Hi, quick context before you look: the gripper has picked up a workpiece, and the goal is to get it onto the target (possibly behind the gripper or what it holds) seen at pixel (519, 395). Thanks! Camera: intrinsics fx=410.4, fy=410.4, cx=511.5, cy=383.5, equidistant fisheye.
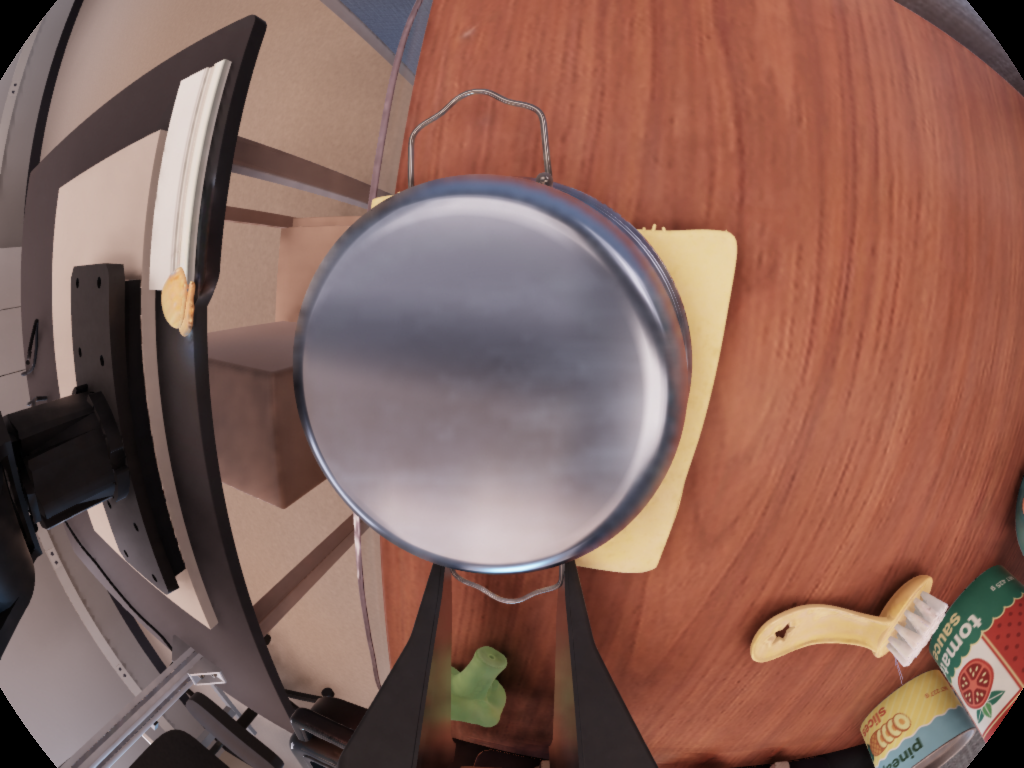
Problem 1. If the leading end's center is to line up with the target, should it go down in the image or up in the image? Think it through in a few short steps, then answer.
Leading end at (496, 369), target at (519, 395)
Gap along the axis ≈ 3.9 mm
Pushed straight on, it lands at (500, 366)
Its miss has a component of 28.0 px up in the image
Scale that way ≈ 3.64 px/mm
Offset = 28.0 / 3.64 = 7.7 mm
Answer: Down
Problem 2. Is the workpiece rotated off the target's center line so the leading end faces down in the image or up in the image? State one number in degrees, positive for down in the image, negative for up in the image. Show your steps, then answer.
Leading end at (496, 369)
30 mm back along its center line: (457, 400)
If it were straight, that would be at (460, 397)
The difference has a component of 3.2 px down in the image
At about 5.08 px/mm, that's 3.2 / 5.08 = 0.6 mm
Its rear end leans asin(0.6 / 30) = 1° that way, so its leading end points up in the image
Answer: -1
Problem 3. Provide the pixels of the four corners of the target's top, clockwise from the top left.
(370, 196), (739, 238), (655, 576), (355, 509)
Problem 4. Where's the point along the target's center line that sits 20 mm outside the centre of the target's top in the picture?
(503, 417)
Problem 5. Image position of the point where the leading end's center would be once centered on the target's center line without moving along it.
(516, 399)
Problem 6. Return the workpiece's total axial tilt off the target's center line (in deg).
2°
